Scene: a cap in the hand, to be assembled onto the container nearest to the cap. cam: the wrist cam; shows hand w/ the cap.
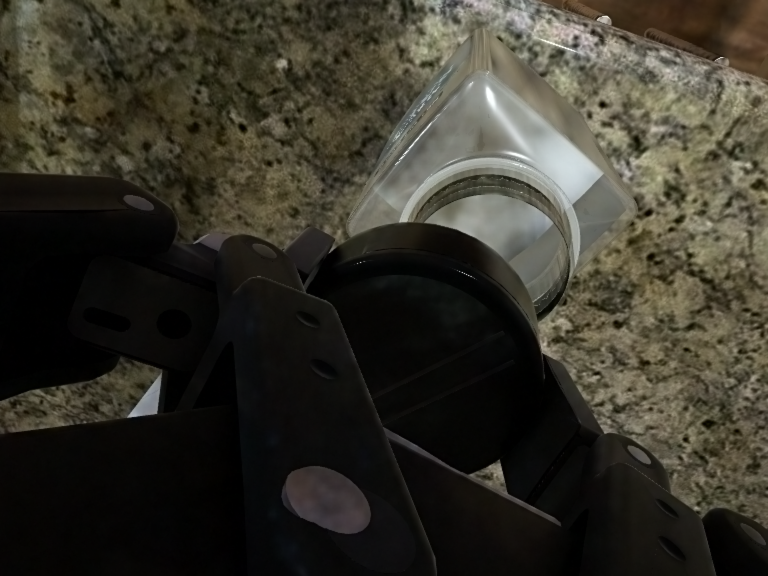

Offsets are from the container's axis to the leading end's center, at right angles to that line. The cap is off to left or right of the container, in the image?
Left
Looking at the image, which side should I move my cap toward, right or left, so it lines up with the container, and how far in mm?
Right, 16.5 mm
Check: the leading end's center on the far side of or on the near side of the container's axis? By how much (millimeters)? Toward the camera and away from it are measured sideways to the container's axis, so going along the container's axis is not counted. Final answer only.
1.9 mm to the near side
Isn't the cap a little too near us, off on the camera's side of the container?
Yes
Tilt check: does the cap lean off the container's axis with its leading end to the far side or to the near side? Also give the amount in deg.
4.0° to the far side
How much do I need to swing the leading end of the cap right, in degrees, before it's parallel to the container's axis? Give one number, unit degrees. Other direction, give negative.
-1.1
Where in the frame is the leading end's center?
[415, 333]
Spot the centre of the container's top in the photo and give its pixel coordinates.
[486, 271]
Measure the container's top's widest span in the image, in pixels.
173
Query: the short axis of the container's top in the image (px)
151
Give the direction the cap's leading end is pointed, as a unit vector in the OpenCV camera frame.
[0.16, -0.42, 0.89]
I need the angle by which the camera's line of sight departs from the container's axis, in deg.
27.3
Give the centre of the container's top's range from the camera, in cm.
17.1 cm
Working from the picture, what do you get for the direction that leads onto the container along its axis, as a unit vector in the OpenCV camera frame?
[0.14, -0.48, 0.86]
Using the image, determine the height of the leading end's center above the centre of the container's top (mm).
38.1
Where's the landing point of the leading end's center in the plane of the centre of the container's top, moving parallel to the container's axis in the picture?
[428, 260]
